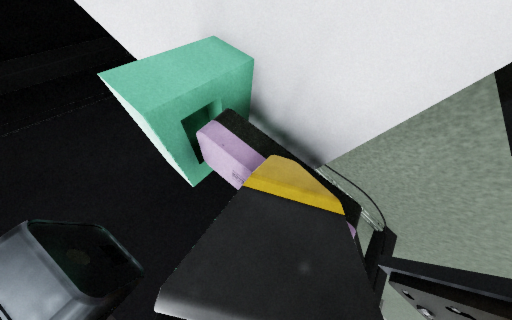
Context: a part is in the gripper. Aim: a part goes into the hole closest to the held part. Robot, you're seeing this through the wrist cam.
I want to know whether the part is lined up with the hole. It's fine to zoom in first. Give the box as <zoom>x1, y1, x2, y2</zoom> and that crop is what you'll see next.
<zoom>150, 70, 280, 200</zoom>
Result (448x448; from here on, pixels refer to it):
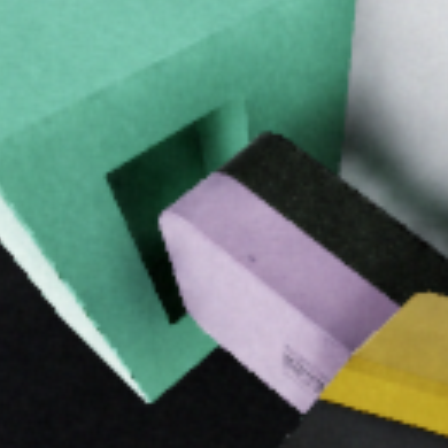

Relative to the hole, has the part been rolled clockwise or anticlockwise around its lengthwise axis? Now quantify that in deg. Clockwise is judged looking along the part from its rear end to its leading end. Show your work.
Across its leading end, its midline runs from (168, 264) to (256, 192)
Matched to the hole, that would run from (168, 264) to (256, 193)
So it's rolled about 1° anticlockwise
Answer: 1 deg anticlockwise

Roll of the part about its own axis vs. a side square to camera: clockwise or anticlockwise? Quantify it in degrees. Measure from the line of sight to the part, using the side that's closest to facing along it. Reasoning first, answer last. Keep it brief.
Across its leading end, its midline runs from (168, 264) to (256, 192)
Square to the camera, that would run from (175, 273) to (252, 180)
So it's rolled about 24° clockwise
Answer: 24 deg clockwise

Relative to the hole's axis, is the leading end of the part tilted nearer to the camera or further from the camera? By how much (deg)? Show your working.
If it were straight, the part would be seen about 57° from end-on
It's seen about 64° from end-on
Its rear end leans 64 - 57 = 7° further from the camera, so its leading end points nearer to the camera
Answer: 7 deg nearer

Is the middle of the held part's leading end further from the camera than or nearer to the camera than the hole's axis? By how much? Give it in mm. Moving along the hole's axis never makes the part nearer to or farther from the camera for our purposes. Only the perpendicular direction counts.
0.0 mm

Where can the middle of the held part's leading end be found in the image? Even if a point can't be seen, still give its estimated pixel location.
(214, 226)

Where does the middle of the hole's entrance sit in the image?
(202, 225)

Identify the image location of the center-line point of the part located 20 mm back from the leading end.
(282, 280)

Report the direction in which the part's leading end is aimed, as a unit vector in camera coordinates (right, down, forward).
[-0.78, -0.61, 0.14]

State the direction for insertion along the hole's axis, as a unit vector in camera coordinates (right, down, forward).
[-0.76, -0.60, 0.25]

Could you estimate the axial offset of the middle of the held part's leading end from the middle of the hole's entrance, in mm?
2.4

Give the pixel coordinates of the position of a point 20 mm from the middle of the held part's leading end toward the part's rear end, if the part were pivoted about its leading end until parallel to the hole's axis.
(278, 279)

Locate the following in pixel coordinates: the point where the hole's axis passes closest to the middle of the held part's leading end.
(209, 232)

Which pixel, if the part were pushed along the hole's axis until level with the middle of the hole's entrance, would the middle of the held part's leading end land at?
(207, 220)
